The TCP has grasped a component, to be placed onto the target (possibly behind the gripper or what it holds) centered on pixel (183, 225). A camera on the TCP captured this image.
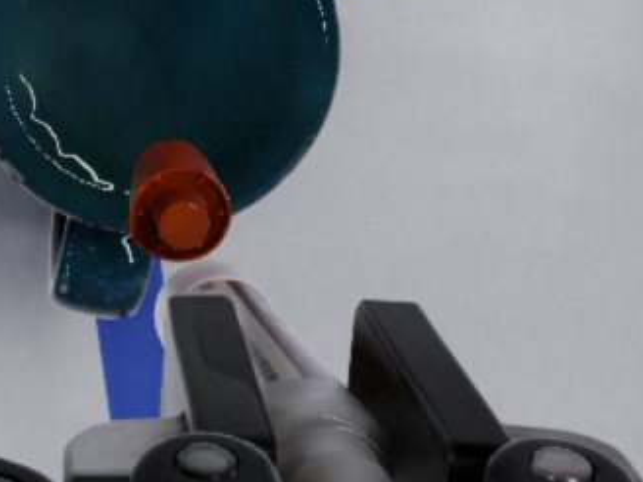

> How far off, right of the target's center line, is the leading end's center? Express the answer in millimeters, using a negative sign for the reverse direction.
0.4
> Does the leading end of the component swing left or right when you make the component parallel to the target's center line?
Right
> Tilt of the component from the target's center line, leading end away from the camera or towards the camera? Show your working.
Leading end at [208, 314]
50 mm back along its center line: [257, 387]
If it were straight, that would be at [248, 467]
The difference has a component of 70.6 px towards the camera
At about 6.86 px/mm, that's 70.6 / 6.86 = 10.3 mm
Its back end leans asin(10.3 / 50) = 12° that way, so its leading end points away from the camera
Final answer: Away
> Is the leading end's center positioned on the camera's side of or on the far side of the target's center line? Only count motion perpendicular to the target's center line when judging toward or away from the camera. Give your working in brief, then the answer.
Leading end at [208, 314], target at [183, 225]
Gap along the axis ≈ 24.9 mm
Pushed straight on, it lands at [194, 258]
Its miss has a component of 33.8 px away from the camera
Scale that way ≈ 5.26 px/mm
Offset = 33.8 / 5.26 = 6.4 mm
Final answer: Far side
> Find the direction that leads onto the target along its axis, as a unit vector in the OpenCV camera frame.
[0.00, -0.32, 0.95]
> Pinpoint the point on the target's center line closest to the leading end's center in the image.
[197, 279]
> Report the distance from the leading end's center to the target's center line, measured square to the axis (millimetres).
6.4 mm
